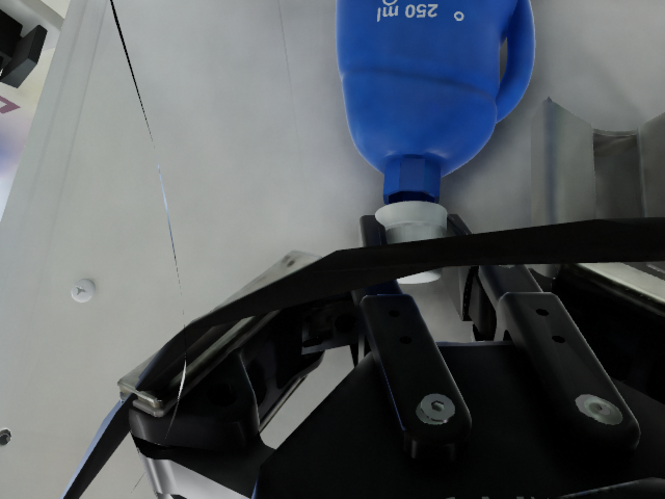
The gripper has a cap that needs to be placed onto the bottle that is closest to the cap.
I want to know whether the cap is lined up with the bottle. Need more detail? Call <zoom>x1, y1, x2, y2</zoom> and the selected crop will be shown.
<zoom>340, 160, 500, 320</zoom>
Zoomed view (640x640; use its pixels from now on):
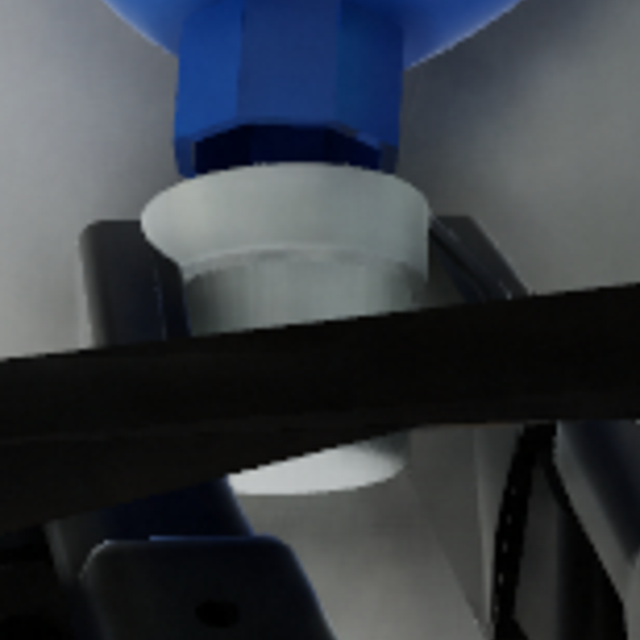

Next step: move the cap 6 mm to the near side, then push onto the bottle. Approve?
Not yet. Tilt the cap's rear end 6° left, pivoting on its leading end. Then make that move, and guide it straight on.
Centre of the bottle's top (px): [284, 161]
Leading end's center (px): [283, 211]
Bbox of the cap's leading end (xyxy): [141, 157, 427, 258]
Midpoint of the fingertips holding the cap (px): [270, 306]
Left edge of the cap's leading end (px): [139, 219]
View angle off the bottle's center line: 68°
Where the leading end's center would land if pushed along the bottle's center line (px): [284, 188]
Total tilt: 6°
